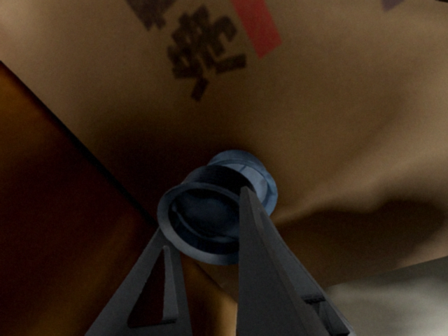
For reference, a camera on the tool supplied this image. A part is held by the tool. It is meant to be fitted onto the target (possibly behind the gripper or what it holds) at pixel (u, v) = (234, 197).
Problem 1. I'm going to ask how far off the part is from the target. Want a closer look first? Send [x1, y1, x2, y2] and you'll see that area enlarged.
[130, 70, 310, 250]
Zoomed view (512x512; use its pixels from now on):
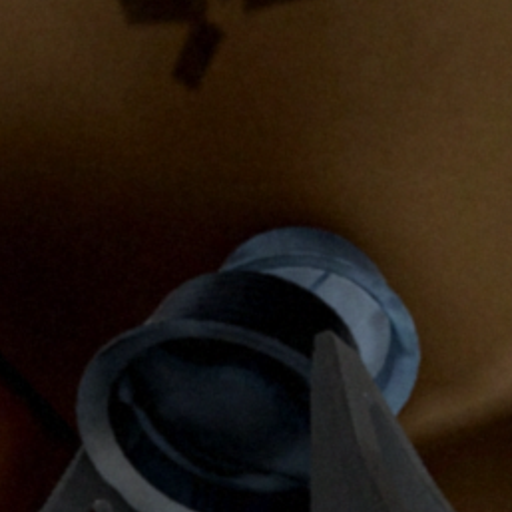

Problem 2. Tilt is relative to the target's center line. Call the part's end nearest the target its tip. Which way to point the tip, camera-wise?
Away from the camera.

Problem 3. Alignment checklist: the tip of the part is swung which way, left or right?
right

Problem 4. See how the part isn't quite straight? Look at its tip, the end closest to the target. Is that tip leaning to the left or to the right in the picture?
Right

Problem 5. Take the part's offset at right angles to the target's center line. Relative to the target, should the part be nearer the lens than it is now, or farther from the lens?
Farther

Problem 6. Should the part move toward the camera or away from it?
away

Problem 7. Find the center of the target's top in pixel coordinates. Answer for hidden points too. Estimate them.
[296, 363]

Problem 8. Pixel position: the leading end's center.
[254, 364]

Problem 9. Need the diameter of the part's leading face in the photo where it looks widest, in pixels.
215

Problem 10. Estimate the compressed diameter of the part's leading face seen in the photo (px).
168

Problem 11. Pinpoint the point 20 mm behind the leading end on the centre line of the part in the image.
[236, 409]

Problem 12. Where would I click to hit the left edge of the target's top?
[176, 346]

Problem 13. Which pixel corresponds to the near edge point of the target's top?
[313, 252]

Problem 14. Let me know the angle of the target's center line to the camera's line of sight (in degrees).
35

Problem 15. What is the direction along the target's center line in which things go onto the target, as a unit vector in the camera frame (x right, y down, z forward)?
[0.09, -0.43, 0.90]

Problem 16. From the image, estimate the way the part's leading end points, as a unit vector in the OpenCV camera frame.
[0.22, -0.46, 0.86]

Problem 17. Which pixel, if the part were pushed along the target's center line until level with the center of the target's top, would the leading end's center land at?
[256, 355]

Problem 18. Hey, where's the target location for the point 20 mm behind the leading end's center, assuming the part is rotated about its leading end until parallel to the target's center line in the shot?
[246, 407]

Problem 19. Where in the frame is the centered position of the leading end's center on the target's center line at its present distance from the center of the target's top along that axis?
[295, 373]
